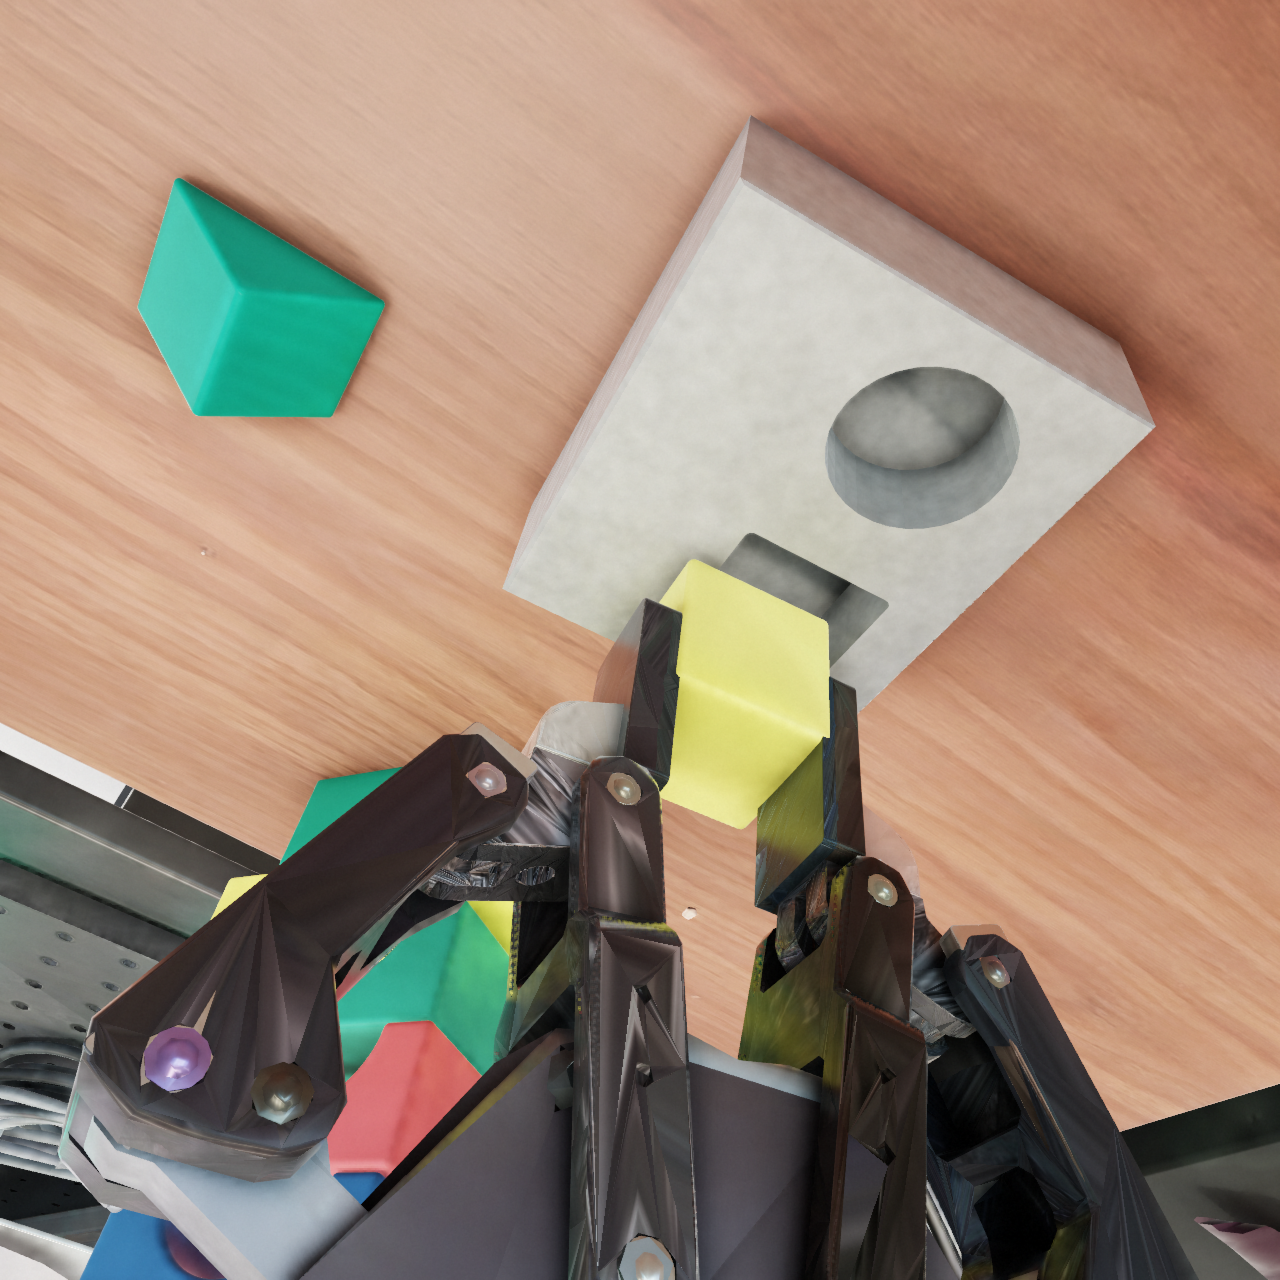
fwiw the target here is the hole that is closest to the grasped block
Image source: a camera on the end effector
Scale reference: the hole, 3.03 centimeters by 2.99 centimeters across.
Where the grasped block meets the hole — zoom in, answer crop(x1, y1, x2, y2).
crop(430, 420, 1040, 1030)
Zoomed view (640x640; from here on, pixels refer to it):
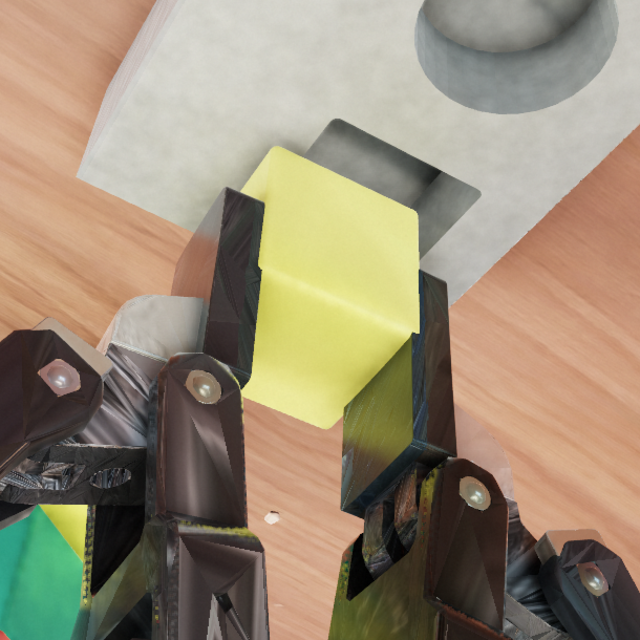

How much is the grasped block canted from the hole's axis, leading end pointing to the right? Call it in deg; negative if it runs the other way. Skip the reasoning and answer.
-1

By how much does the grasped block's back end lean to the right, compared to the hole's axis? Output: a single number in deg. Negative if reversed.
+1

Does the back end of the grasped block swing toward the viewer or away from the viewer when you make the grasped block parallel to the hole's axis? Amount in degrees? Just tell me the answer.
0°

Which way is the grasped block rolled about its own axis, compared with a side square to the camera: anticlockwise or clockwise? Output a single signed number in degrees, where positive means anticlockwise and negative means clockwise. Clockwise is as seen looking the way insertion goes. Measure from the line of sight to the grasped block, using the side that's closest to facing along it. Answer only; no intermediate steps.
-26

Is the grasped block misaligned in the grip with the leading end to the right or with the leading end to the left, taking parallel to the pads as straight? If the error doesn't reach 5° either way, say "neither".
neither

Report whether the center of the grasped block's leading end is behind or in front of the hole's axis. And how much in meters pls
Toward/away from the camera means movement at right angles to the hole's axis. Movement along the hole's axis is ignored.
0.004 m behind

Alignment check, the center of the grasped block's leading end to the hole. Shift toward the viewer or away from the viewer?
toward

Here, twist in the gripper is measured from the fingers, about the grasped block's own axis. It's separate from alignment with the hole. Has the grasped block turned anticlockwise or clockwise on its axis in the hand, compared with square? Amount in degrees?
1° clockwise

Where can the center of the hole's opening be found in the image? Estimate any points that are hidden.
(361, 211)

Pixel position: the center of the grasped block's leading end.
(305, 229)

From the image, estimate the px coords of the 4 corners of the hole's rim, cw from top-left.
(334, 115), (484, 192), (386, 295), (246, 228)

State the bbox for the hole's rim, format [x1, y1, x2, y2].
[246, 115, 484, 295]

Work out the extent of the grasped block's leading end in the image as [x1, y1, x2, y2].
[198, 140, 420, 307]

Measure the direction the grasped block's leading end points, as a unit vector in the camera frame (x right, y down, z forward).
[0.12, -0.68, 0.73]

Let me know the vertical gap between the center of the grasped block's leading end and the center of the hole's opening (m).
0.002

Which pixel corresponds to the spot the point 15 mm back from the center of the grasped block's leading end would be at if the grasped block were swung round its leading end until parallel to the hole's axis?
(299, 289)

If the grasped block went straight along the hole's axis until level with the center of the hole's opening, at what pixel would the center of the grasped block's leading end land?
(306, 222)
